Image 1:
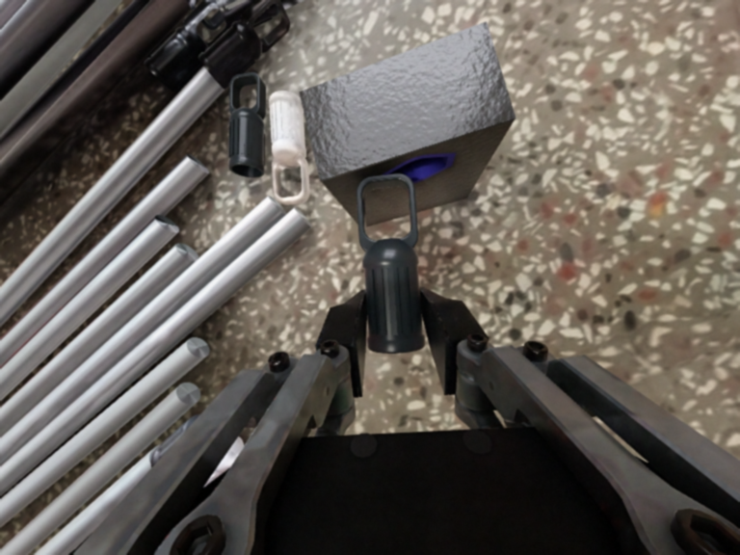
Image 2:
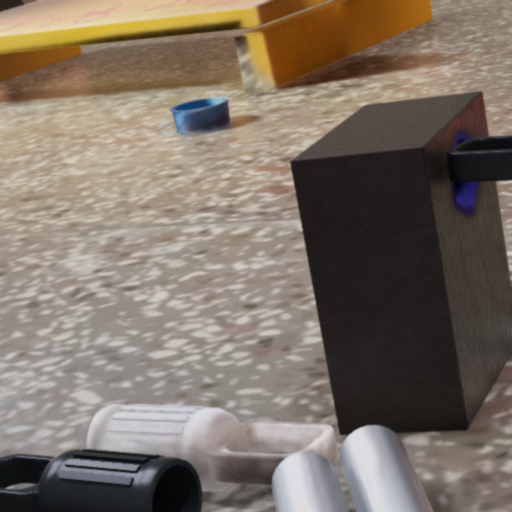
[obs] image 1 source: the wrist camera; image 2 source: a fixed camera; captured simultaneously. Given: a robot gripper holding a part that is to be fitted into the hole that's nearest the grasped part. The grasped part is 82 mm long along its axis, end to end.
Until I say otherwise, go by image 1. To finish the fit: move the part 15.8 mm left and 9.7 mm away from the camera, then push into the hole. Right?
Not yet. That move goes the wrong way. Swing the part's rear end 10 degrees right, pivoting on its leading end. Move the part 15.8 mm right and 9.7 mm away from the camera. Then push it straight in.

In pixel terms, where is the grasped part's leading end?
[384, 178]

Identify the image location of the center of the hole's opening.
[415, 171]

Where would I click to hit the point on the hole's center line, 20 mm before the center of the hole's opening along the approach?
[425, 208]

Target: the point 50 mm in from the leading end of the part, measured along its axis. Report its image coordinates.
[391, 279]

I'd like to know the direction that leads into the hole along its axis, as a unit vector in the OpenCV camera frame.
[-0.24, -0.97, 0.08]

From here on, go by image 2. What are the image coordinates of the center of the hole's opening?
[464, 173]

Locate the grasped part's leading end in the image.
[456, 159]

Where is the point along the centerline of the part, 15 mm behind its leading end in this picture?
[498, 157]

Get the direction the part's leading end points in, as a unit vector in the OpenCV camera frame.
[-0.85, 0.01, 0.53]

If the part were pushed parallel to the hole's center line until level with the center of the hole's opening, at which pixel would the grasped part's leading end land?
[449, 160]

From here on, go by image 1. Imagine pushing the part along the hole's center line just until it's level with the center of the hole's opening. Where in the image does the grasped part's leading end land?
[383, 173]
